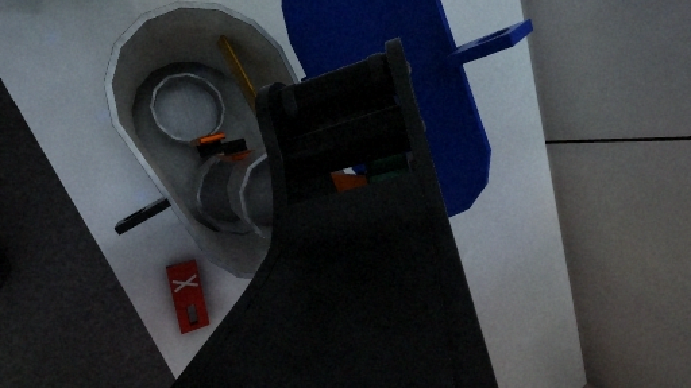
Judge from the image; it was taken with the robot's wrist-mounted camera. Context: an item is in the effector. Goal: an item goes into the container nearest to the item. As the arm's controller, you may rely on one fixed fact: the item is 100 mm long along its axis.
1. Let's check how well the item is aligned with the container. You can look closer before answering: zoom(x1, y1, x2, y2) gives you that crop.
zoom(170, 90, 360, 280)
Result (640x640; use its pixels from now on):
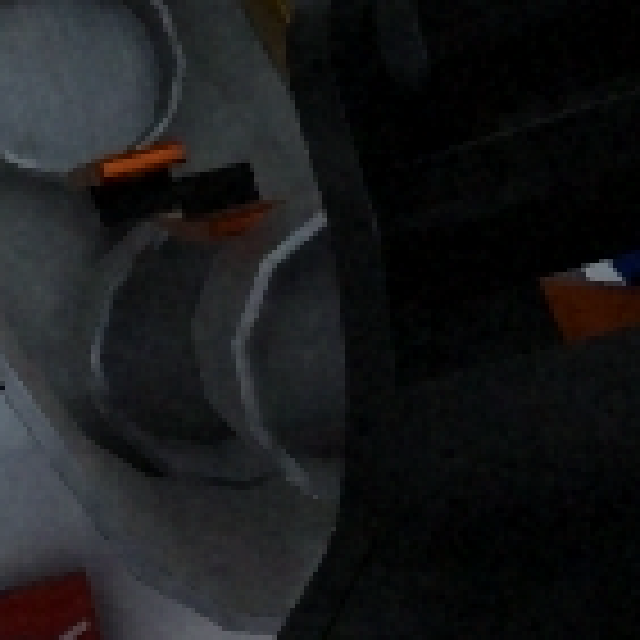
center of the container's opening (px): (240, 351)
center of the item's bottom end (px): (334, 334)
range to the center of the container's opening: 26.3 cm
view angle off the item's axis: 15°

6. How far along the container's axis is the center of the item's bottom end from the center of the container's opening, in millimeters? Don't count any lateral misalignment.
Hard to tell from nearly end-on: roughly 49 to 76 mm. A look from the side would settle it.
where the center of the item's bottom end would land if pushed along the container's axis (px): (264, 309)

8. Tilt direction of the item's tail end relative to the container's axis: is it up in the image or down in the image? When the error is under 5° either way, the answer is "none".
none

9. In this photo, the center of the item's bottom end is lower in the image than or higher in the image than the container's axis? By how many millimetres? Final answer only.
8.6 mm higher

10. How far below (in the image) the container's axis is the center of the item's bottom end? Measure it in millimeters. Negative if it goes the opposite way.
-8.6

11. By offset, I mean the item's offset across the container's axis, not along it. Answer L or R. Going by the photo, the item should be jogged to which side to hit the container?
L

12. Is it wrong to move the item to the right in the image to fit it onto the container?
Yes
